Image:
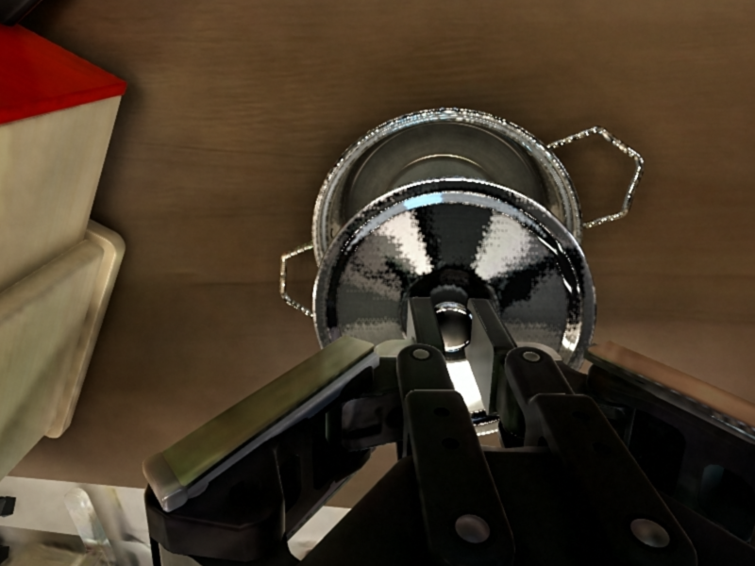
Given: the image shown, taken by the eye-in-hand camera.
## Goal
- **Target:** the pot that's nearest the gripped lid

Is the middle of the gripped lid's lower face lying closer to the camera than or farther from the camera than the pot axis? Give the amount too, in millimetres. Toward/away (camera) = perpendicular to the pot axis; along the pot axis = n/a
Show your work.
Leading end at (448, 313), pot at (441, 243)
Gap along the axis ≈ 19.1 mm
Pushed straight on, it lands at (447, 287)
Its miss has a component of 43.9 px farther from the camera
Scale that way ≈ 2.33 px/mm
Offset = 43.9 / 2.33 = 18.8 mm
=> farther, 18.8 mm
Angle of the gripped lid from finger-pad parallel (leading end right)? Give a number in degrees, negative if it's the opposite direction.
7
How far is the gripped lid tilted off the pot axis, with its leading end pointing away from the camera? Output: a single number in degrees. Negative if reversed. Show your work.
If it were straight, the gripped lid would be seen about 32° from end-on
It's seen about 23° from end-on
Its rear end leans 32 - 23 = 9° closer to the camera, so its leading end points farther from the camera
=> 9
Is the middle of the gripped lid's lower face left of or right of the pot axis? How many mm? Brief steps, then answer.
Leading end at (448, 313), pot at (441, 243)
Gap along the axis ≈ 19.1 mm
Pushed straight on, it lands at (447, 287)
Its miss has a component of 4.6 px right
Scale that way ≈ 2.65 px/mm
Offset = 4.6 / 2.65 = 1.7 mm
=> right, 1.7 mm
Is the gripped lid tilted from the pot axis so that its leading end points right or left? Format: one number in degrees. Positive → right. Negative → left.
-1
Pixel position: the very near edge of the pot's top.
(436, 107)
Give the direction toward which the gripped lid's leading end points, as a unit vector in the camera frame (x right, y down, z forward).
[0.14, -0.26, 0.95]
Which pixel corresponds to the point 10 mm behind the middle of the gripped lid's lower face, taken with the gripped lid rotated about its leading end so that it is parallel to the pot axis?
(449, 329)
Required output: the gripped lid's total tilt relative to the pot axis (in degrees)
9°
